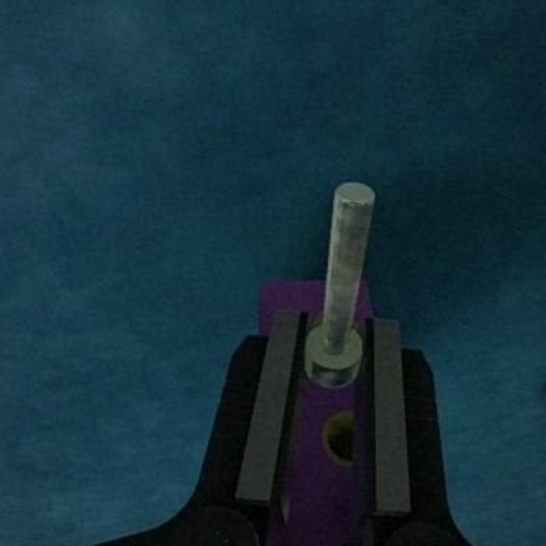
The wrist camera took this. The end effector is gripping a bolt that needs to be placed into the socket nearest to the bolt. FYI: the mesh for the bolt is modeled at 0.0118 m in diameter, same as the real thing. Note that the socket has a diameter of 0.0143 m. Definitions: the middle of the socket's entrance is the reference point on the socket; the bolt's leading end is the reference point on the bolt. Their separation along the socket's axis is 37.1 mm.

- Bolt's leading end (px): (331, 366)
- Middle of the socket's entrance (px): (351, 437)
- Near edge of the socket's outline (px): (347, 460)
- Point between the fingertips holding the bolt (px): (332, 366)
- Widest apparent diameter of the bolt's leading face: 54 px
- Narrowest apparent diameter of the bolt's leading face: 44 px
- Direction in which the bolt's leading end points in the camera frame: [-0.09, 0.64, 0.76]
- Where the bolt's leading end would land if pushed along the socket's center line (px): (321, 438)
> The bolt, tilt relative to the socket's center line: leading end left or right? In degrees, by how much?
0°
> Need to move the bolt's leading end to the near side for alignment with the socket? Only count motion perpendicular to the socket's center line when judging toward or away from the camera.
No
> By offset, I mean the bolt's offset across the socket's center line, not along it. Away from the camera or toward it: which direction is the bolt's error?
Toward the camera.
